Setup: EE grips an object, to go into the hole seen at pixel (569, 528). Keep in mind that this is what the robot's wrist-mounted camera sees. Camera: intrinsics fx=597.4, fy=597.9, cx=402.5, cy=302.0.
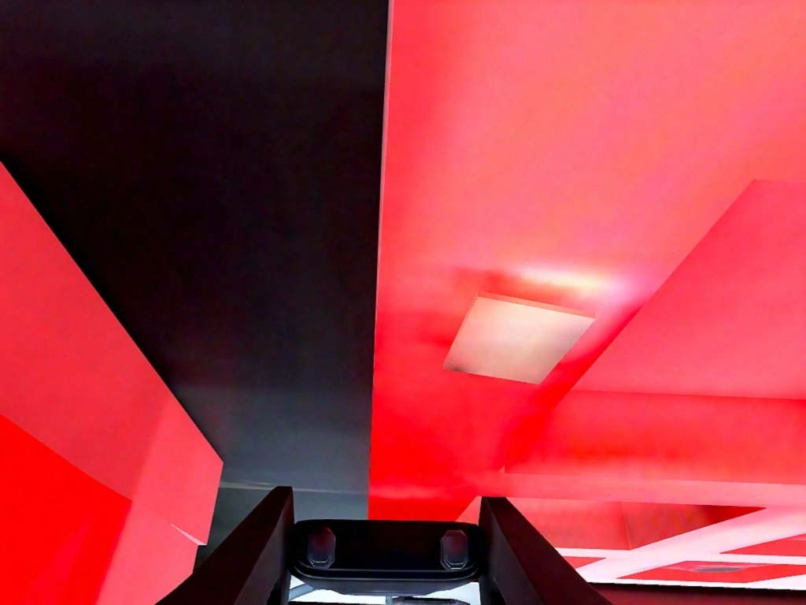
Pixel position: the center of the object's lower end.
[385, 534]
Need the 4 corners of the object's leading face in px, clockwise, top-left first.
[283, 517], [492, 520], [458, 547], [306, 544]
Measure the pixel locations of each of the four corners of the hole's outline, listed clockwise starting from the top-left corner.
[474, 493], [771, 505], [630, 550], [437, 543]
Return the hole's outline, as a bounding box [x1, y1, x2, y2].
[437, 493, 771, 550]
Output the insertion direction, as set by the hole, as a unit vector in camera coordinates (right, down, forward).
[0.03, -0.87, 0.49]
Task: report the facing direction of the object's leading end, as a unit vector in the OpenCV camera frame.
[0.01, -0.88, 0.47]
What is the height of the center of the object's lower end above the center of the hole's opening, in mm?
3.2 mm
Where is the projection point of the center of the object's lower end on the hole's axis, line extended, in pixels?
[571, 545]
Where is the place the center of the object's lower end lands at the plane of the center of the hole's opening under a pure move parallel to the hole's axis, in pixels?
[385, 517]
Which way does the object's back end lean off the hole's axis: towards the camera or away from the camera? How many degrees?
away, 1 degree
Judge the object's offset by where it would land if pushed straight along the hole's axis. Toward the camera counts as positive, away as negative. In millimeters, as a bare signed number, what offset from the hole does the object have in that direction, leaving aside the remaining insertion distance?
10.7
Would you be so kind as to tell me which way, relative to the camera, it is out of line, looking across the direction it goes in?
Toward the camera
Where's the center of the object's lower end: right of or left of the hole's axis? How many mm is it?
left, 36.7 mm
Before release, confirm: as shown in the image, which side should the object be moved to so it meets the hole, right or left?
Right
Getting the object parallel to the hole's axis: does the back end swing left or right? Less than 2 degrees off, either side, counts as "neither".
neither
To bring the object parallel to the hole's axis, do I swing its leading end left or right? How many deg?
right, 1 degree
